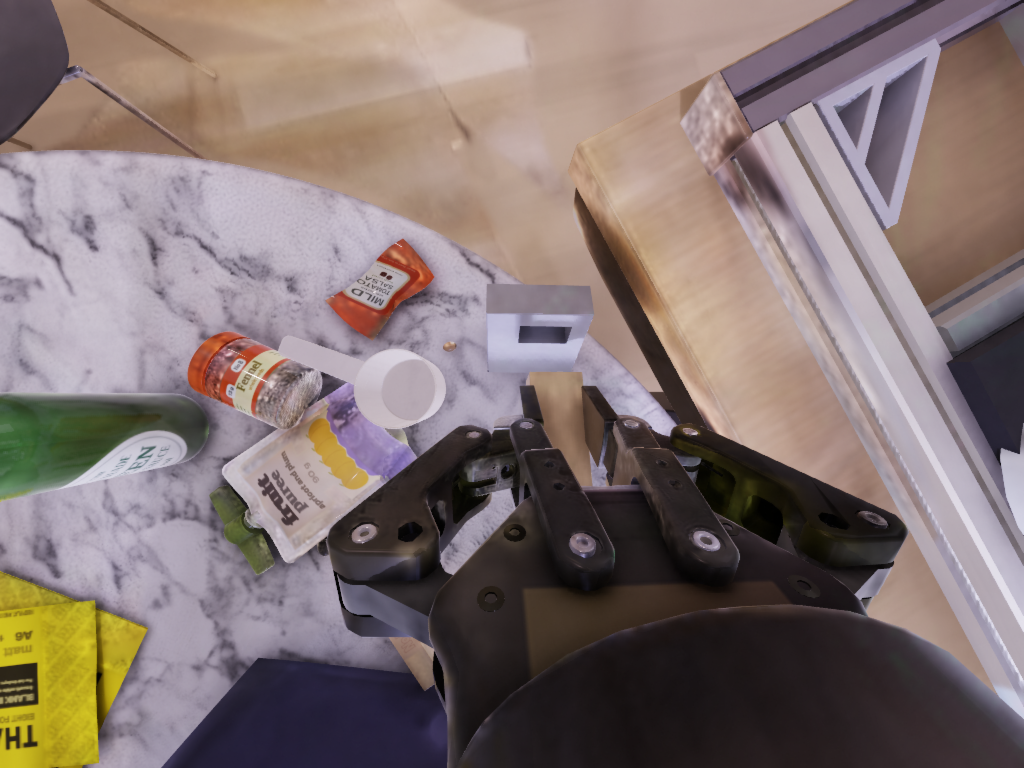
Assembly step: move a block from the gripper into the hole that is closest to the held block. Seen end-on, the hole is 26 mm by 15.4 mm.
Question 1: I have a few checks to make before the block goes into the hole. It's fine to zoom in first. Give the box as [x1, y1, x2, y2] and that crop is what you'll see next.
[450, 280, 640, 470]
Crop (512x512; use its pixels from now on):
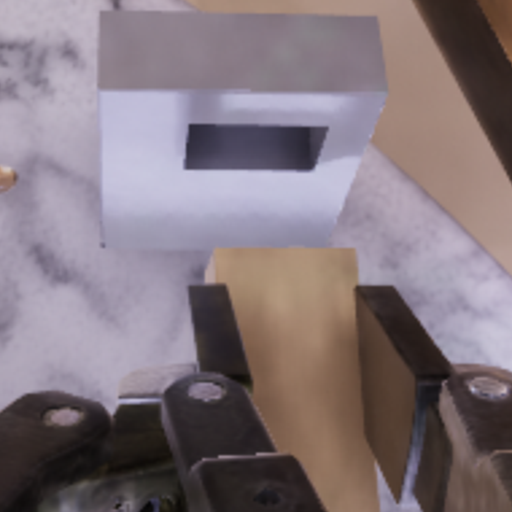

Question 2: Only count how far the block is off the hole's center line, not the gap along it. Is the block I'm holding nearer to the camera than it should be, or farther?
It's farther than it should be.

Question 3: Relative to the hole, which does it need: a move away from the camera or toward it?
toward

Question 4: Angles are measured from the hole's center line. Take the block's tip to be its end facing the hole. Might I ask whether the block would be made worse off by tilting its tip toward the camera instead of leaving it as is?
Yes

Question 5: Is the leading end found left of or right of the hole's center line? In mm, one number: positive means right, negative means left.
3

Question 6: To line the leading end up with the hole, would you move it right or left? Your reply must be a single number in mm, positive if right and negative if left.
-3

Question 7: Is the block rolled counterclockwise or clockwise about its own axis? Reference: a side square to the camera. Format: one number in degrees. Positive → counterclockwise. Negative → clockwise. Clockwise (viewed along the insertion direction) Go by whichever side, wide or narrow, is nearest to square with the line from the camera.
-12

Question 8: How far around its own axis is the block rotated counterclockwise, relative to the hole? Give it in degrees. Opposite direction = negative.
-2

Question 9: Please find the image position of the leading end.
(277, 260)

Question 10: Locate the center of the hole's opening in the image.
(253, 148)

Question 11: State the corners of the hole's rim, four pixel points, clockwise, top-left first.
(188, 123), (329, 126), (313, 171), (183, 169)

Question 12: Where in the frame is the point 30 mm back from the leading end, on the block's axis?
(288, 425)

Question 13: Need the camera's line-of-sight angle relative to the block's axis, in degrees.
72 degrees

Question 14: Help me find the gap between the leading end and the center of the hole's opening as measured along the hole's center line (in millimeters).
23 mm

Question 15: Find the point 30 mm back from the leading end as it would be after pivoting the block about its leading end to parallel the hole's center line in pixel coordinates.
(289, 419)

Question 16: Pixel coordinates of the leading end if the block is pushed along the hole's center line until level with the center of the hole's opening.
(269, 152)

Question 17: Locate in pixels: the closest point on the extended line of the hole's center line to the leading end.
(260, 257)
